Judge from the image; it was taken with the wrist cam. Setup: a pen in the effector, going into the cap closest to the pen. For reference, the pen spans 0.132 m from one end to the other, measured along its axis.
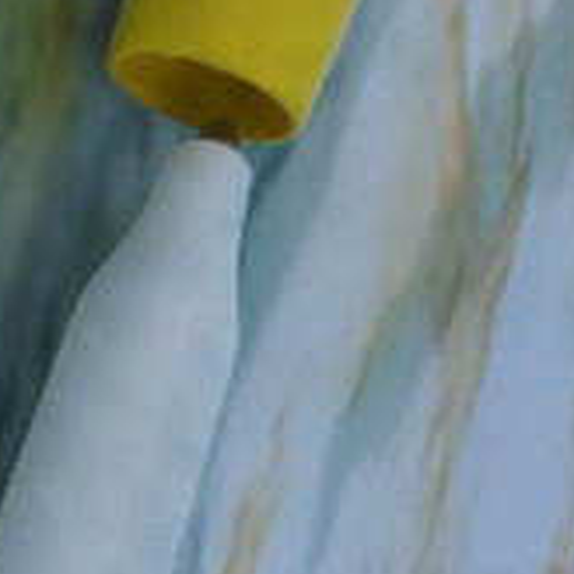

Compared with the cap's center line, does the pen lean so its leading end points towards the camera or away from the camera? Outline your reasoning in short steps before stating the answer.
If it were straight, the pen would be seen about 71° from end-on
It's seen about 60° from end-on
Its tail end leans 71 - 60 = 11° towards the camera, so its leading end points away from the camera
=> Away

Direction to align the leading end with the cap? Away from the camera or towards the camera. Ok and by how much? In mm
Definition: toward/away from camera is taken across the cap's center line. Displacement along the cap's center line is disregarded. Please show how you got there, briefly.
Leading end at (226, 120), cap at (202, 97)
Gap along the axis ≈ 0.6 mm
Pushed straight in, it lands at (230, 109)
Its miss has a component of 2.2 px away from the camera
Scale that way ≈ 6.58 px/mm
Offset = 2.2 / 6.58 = 0.3 mm
=> 0.3 mm towards

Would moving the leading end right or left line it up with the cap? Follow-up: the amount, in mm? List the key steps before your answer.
Leading end at (226, 120), cap at (202, 97)
Gap along the axis ≈ 0.6 mm
Pushed straight in, it lands at (230, 109)
Its miss has a component of 30.2 px right
Scale that way ≈ 19.81 px/mm
Offset = 30.2 / 19.81 = 1.5 mm
=> 1.5 mm left

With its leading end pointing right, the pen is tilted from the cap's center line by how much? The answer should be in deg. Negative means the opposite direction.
-1
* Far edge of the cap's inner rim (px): (193, 125)
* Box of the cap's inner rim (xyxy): [115, 53, 291, 139]
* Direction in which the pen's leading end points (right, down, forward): [0.30, -0.86, 0.41]
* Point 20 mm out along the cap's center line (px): (68, 463)
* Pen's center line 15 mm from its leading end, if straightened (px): (127, 392)
